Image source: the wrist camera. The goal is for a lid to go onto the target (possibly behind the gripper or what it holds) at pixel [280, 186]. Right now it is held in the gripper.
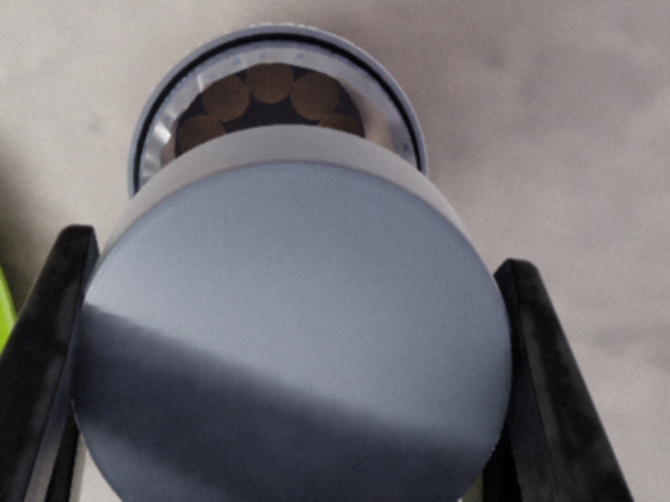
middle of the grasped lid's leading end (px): (288,315)
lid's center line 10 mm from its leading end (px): (290,348)
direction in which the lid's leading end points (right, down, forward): [-0.01, -0.22, 0.98]

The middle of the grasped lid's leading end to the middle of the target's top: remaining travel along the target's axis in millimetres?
Can't tell exactly when looking along the axis: about 9 to 25 mm. A look from the side would help.

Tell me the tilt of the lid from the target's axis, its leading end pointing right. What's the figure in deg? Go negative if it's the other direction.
1

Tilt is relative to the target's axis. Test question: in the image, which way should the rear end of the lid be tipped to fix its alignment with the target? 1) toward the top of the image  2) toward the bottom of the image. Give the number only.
1

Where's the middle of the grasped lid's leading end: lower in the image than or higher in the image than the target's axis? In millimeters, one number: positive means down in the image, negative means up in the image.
14.3
